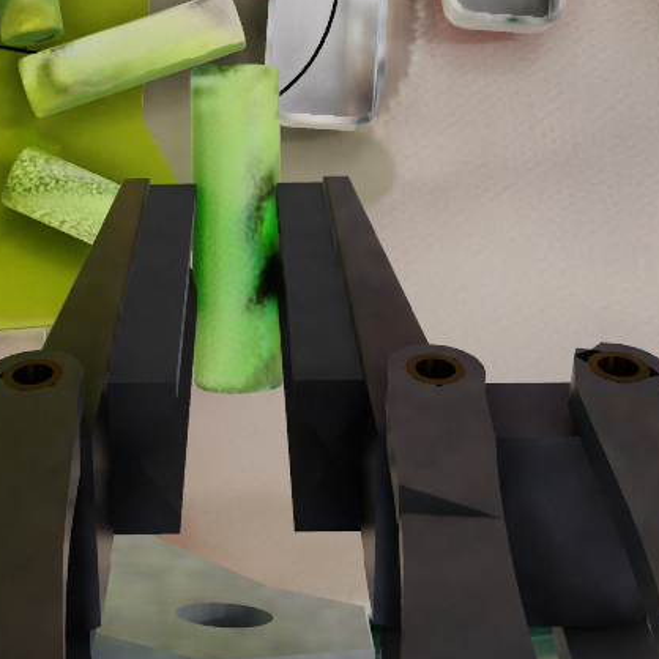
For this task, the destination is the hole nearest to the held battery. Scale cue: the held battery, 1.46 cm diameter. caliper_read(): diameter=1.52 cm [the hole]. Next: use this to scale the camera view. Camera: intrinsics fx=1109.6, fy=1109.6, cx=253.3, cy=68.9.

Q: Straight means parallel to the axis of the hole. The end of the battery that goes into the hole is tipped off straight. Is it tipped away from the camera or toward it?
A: away
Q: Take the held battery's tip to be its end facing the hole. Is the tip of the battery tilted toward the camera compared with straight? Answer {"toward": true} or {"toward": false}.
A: {"toward": false}
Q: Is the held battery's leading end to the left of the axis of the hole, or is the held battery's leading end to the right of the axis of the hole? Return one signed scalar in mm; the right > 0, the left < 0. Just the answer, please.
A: 0.3
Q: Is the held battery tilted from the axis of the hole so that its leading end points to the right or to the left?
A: Right
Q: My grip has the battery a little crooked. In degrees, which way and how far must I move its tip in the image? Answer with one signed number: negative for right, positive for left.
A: 4°
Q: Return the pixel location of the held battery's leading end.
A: (239, 385)
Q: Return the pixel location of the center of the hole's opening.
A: (224, 614)
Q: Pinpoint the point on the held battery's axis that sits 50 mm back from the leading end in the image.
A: (234, 79)
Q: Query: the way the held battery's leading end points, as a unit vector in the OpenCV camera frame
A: [0.02, 1.00, -0.09]
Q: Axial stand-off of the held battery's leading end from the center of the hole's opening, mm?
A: 34.4 mm
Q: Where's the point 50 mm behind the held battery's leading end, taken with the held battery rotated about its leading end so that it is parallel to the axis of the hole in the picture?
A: (256, 86)
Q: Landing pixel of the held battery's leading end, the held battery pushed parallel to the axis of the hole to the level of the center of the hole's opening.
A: (225, 614)
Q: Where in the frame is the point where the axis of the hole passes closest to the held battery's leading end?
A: (237, 385)
